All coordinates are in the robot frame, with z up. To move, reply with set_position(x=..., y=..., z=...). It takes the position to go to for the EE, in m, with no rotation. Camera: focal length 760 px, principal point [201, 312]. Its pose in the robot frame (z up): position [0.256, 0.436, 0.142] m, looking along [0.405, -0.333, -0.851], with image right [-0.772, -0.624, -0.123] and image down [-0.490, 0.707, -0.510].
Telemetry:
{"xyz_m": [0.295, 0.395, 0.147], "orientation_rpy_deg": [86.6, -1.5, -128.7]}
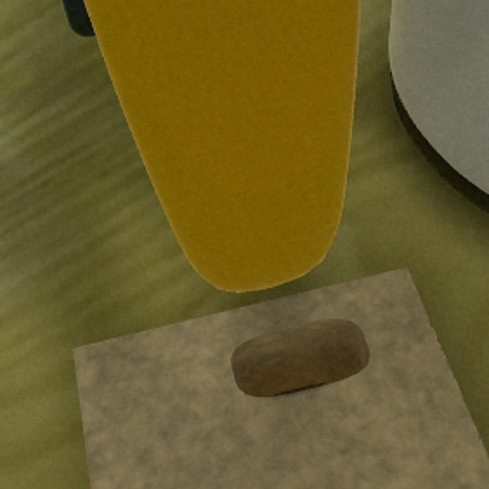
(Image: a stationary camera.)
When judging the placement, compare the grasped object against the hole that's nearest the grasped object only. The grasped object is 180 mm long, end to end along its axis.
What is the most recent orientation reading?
[86.6, -1.5, -128.7]

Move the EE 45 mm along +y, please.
set_position(x=0.295, y=0.440, z=0.147)

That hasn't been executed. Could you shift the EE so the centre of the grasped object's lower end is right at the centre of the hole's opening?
set_position(x=0.295, y=0.389, z=0.114)
